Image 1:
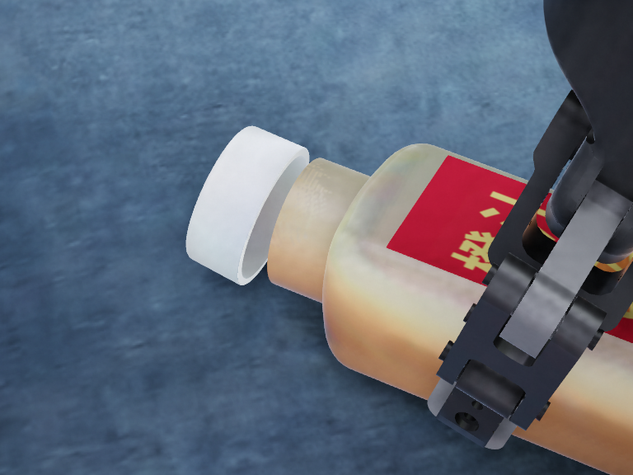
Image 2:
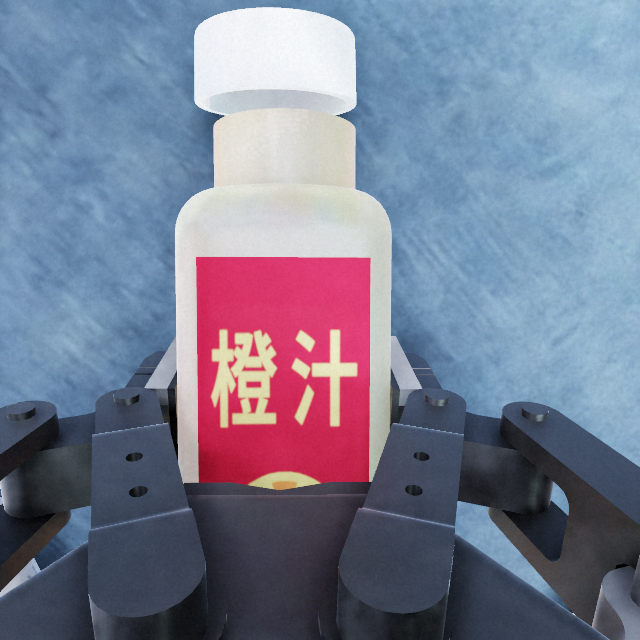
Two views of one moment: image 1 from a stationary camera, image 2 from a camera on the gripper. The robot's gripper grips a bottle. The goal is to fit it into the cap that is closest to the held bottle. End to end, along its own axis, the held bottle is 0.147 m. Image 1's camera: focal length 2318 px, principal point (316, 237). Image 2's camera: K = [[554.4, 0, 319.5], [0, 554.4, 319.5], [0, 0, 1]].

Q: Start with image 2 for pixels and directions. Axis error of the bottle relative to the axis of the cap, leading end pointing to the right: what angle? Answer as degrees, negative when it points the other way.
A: +0.5

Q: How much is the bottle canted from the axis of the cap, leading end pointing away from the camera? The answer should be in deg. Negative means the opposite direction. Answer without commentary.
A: +7.0

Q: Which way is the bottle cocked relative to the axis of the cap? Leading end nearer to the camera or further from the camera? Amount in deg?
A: 7.0° further

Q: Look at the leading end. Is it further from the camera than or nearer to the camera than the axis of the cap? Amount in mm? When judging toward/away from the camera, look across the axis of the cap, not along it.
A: 0.3 mm nearer
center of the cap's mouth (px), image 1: (274, 217)
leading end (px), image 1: (298, 221)
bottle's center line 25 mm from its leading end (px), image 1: (385, 254)
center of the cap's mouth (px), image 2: (276, 105)
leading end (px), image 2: (285, 131)
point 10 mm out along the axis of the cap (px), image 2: (276, 147)
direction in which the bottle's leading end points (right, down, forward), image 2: [0.00, -1.00, -0.06]
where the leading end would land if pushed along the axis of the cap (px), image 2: (284, 105)
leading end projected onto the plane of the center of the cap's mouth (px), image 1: (278, 211)

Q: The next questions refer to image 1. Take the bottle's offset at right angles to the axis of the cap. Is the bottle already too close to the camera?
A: No

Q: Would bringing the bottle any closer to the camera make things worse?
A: No
